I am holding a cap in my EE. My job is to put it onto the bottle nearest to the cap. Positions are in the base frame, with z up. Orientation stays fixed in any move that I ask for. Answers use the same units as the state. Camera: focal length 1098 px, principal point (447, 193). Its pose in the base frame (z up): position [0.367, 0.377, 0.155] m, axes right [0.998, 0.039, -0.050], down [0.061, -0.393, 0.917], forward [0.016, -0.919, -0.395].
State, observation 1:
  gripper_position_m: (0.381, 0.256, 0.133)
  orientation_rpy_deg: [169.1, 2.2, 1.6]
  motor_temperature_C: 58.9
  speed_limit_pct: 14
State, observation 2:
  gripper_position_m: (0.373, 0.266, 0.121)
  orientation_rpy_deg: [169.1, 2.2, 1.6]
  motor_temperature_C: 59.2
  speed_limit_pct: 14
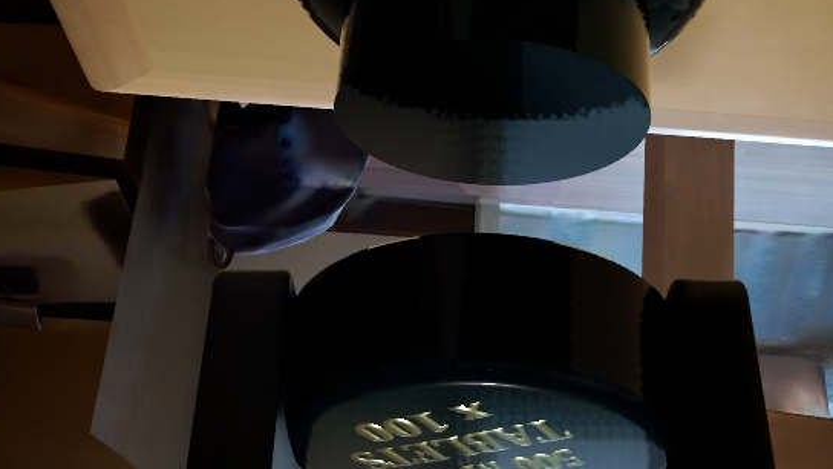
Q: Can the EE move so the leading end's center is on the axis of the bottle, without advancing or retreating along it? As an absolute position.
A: (0.372, 0.283, 0.121)
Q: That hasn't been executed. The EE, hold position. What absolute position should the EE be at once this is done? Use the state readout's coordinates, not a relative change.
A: (0.373, 0.266, 0.121)
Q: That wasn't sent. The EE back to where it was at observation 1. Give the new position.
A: (0.381, 0.256, 0.133)
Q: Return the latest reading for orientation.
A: [169.1, 2.2, 1.6]
